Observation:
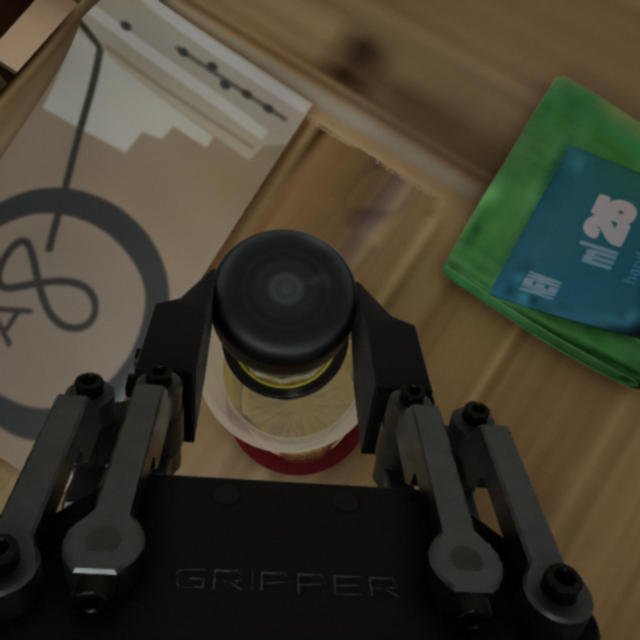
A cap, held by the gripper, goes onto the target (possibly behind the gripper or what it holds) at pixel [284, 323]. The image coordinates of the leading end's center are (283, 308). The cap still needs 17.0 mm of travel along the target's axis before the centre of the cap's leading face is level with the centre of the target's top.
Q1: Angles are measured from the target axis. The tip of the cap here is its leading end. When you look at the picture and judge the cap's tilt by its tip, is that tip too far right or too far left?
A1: The tip is too far left.
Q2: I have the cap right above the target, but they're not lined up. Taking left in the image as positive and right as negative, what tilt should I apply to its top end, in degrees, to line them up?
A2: 6°
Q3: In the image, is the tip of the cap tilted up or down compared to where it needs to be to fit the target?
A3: down
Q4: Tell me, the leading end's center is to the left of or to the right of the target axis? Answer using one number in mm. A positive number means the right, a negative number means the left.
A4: 0.1
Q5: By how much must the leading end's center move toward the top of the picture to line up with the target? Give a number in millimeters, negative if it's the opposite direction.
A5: -0.4
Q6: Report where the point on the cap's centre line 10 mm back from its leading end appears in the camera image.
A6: (285, 293)
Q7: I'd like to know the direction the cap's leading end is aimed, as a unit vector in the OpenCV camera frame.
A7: [-0.11, 0.38, 0.92]
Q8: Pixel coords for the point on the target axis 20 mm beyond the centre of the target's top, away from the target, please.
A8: (282, 307)
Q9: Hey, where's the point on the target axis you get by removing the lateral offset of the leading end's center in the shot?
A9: (282, 309)
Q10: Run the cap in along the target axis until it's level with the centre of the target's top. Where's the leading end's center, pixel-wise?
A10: (285, 321)
